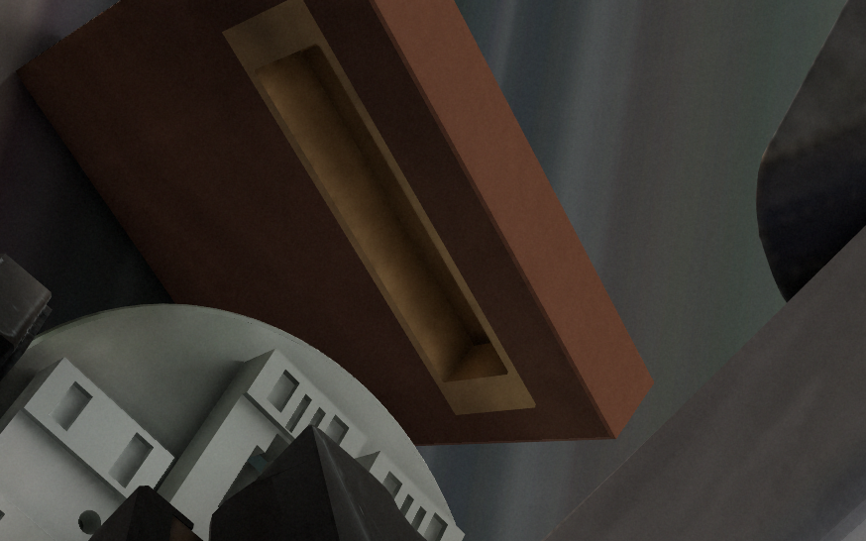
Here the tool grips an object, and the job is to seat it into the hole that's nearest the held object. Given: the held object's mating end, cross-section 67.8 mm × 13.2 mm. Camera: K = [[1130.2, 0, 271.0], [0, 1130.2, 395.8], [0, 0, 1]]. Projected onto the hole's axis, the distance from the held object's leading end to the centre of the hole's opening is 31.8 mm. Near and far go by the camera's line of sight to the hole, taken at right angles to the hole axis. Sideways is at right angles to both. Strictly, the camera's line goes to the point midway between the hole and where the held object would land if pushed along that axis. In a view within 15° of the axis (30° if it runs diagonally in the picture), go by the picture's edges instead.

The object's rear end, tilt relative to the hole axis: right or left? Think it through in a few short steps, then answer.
Leading end at (350, 401)
10 mm back along its center line: (325, 444)
If it were straight, that would be at (317, 438)
The difference has a component of 9.2 px right
At about 5.97 px/mm, that's 9.2 / 5.97 = 1.5 mm
Its rear end leans asin(1.5 / 10) = 9° that way, so its leading end points left
=> Right

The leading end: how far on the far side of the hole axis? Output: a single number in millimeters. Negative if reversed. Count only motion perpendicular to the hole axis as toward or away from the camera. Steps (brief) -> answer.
Leading end at (350, 401), hole at (385, 227)
Gap along the axis ≈ 31.8 mm
Pushed straight in, it lands at (445, 293)
Its miss has a component of 8.0 px farther from the camera
Scale that way ≈ 3.53 px/mm
Offset = 8.0 / 3.53 = 2.3 mm
=> 2.3

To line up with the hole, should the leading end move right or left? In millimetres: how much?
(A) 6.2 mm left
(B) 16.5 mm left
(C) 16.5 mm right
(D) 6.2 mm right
B

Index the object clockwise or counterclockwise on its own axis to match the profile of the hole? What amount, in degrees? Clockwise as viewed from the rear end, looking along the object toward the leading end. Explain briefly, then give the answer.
Across its leading end, its midline runs from (302, 353) to (396, 447)
Matched to the hole, that would run from (309, 351) to (389, 448)
So it's rolled about 8° counterclockwise
=> Clockwise, 8°

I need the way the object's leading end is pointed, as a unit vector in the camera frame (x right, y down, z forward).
[0.46, -0.72, 0.52]
